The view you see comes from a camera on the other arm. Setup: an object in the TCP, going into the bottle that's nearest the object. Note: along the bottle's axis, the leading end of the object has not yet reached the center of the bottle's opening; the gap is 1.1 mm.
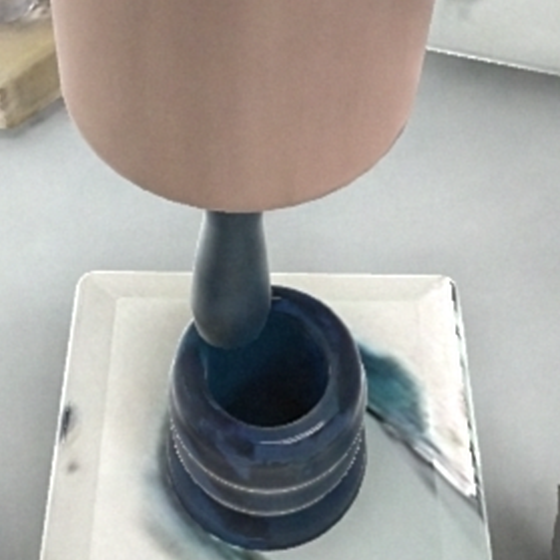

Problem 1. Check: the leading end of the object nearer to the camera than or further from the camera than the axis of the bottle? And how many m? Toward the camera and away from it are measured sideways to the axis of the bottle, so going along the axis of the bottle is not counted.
further, 0.0019 m

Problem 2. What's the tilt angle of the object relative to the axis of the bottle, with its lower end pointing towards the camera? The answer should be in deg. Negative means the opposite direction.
-2.1

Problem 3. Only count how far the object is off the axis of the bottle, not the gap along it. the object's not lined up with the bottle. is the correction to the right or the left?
to the right

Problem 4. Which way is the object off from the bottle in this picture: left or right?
left
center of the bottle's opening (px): [267, 361]
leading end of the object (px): [229, 323]
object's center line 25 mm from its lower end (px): [239, 63]
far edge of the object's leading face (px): [229, 289]
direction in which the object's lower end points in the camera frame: [-0.03, 0.66, 0.75]
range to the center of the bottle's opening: 7.0 cm
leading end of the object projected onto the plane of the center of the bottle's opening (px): [229, 331]
